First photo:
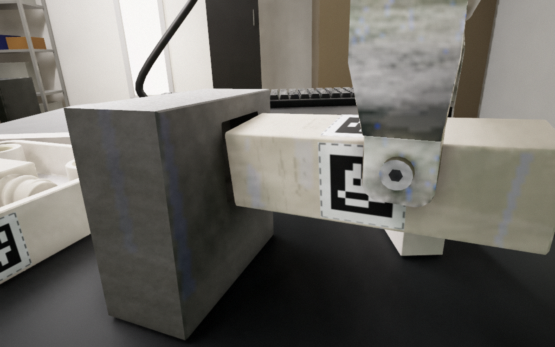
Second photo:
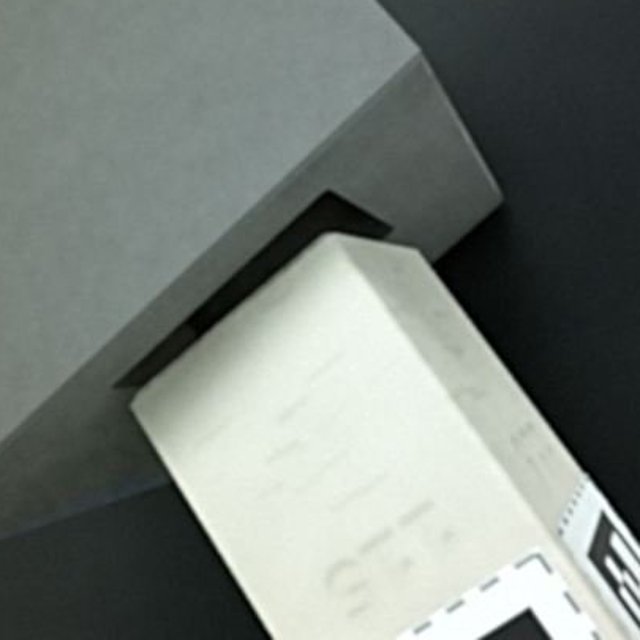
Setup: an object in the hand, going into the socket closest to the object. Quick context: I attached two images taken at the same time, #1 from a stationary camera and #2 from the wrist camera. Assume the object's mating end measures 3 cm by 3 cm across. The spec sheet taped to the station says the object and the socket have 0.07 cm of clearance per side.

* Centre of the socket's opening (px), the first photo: (243, 154)
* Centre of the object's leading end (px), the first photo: (248, 157)
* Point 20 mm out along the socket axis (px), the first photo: (288, 158)
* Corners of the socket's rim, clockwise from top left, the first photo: (221, 122), (257, 111), (260, 178), (227, 203)
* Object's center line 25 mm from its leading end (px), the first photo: (305, 162)
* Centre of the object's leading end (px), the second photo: (283, 316)
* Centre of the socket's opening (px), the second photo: (269, 299)
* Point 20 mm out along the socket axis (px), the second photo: (374, 431)
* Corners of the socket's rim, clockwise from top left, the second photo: (107, 389), (327, 187), (396, 228), (229, 377)
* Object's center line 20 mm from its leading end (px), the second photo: (379, 455)
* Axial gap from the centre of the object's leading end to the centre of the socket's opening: 2 mm
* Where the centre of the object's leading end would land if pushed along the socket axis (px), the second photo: (271, 300)
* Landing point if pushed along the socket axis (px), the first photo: (243, 156)

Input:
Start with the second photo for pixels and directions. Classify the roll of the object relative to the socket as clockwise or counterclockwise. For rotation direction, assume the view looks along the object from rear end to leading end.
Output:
Counterclockwise

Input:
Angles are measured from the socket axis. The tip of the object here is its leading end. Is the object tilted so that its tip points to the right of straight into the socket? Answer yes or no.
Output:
yes

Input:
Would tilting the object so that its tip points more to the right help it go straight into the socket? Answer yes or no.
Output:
no

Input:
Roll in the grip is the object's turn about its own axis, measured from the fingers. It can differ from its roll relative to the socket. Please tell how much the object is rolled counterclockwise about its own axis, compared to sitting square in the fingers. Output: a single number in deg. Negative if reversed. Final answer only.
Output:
6

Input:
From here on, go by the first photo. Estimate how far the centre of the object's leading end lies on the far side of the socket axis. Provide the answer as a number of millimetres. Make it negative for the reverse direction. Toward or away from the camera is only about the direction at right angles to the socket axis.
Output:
0

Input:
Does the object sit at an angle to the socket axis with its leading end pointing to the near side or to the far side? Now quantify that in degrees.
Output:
4° to the far side
